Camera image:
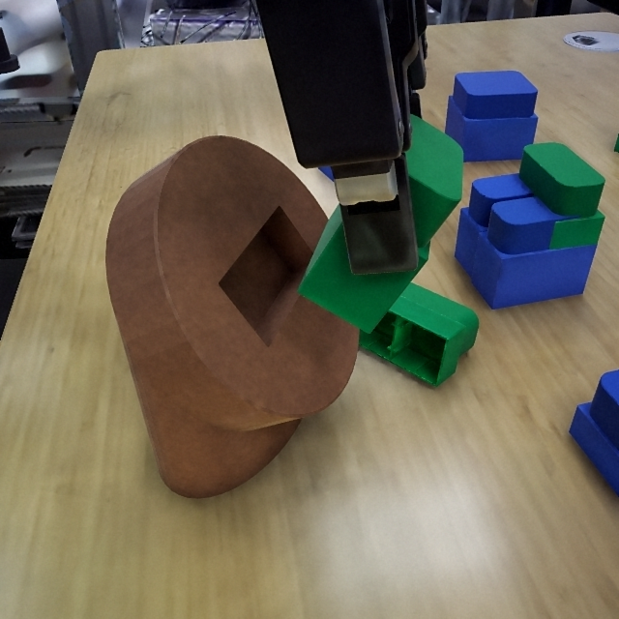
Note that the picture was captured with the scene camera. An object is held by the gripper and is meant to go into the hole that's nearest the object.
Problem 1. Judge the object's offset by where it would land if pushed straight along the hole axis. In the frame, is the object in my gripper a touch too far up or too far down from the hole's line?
down
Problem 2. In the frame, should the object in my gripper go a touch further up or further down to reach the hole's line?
up
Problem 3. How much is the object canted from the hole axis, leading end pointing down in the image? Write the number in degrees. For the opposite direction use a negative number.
28
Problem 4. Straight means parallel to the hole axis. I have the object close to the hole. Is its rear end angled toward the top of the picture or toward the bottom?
Top
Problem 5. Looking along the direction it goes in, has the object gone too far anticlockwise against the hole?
Yes
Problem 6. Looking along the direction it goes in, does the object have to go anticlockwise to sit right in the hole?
No
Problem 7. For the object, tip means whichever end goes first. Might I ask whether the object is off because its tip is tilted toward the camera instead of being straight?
No
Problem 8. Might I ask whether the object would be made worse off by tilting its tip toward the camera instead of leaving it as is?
No
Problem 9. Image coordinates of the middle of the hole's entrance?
(274, 271)
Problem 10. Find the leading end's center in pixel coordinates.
(347, 271)
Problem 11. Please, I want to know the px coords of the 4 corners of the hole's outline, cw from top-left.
(279, 204), (319, 262), (268, 348), (217, 283)
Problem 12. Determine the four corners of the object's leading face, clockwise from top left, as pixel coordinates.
(328, 218), (388, 254), (369, 335), (296, 292)
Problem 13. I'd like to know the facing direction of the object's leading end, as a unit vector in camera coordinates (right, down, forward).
[-0.46, 0.68, 0.57]
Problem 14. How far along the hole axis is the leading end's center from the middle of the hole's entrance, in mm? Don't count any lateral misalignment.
34.9 mm
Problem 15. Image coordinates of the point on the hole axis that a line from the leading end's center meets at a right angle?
(337, 243)
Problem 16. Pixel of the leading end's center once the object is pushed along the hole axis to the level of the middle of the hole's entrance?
(283, 297)
